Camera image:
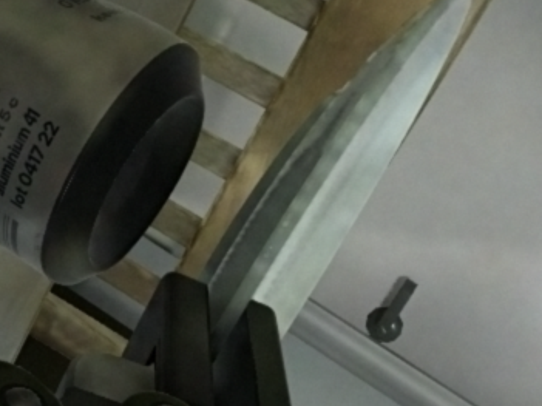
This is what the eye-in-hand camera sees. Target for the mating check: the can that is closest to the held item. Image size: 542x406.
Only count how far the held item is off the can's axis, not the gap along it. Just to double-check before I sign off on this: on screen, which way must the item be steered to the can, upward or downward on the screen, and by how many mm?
Downward, 3.5 mm

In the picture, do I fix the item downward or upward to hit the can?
Fix it downward in the picture.

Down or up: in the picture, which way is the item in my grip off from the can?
up

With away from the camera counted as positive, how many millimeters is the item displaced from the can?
-8.3 mm
